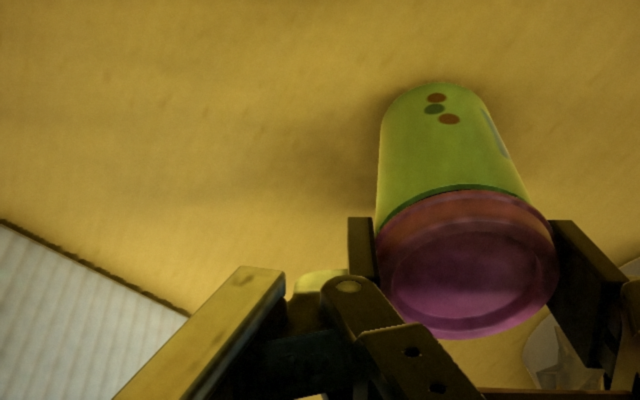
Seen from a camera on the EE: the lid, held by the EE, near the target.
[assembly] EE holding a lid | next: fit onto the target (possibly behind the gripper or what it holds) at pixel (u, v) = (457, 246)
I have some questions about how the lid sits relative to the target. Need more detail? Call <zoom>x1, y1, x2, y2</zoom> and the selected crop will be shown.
<zoom>270, 100, 570, 400</zoom>
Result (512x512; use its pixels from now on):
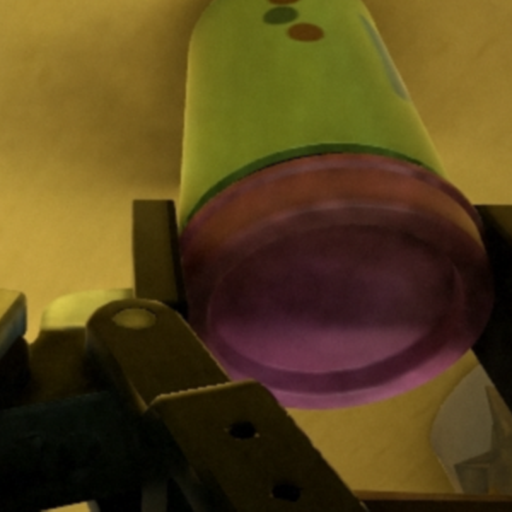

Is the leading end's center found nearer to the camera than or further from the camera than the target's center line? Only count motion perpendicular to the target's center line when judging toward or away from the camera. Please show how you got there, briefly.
Leading end at (324,272), target at (319,250)
Gap along the axis ≈ 2.9 mm
Pushed straight on, it lands at (321,258)
Its miss has a component of 7.8 px further from the camera
Scale that way ≈ 4.28 px/mm
Offset = 7.8 / 4.28 = 1.8 mm
Final answer: Further

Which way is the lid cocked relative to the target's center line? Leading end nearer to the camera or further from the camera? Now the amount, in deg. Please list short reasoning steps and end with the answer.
If it were straight, the lid would be seen about 49° from end-on
It's seen about 48° from end-on
Its tail end leans 49 - 48 = 1° nearer to the camera, so its leading end points further from the camera
Final answer: Further, 1 deg
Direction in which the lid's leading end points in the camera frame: [0.02, -0.65, 0.76]
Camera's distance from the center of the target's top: 16.7 cm
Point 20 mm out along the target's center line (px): (339,352)
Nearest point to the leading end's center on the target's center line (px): (322,264)
